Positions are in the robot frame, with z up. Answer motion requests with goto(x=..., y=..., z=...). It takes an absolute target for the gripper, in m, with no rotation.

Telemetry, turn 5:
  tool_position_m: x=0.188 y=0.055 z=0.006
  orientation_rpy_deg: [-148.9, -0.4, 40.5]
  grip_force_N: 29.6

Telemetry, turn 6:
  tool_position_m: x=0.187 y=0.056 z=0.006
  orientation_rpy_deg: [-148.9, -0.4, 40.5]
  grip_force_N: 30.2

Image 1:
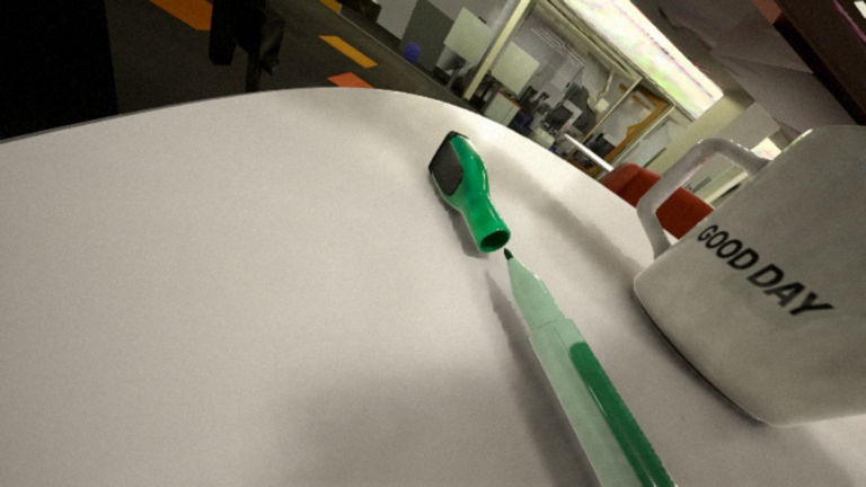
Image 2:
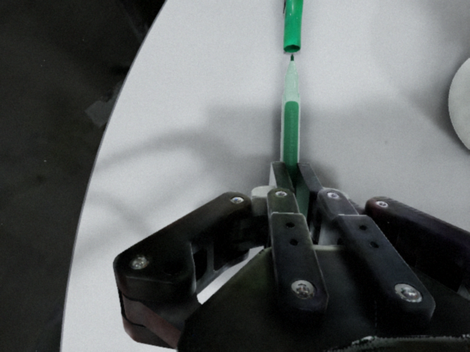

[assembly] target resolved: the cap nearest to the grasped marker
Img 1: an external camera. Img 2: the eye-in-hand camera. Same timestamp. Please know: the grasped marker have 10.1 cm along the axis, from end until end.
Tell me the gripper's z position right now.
0.006 m
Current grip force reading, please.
30.2 N
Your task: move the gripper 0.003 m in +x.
goto(x=0.190, y=0.056, z=0.006)
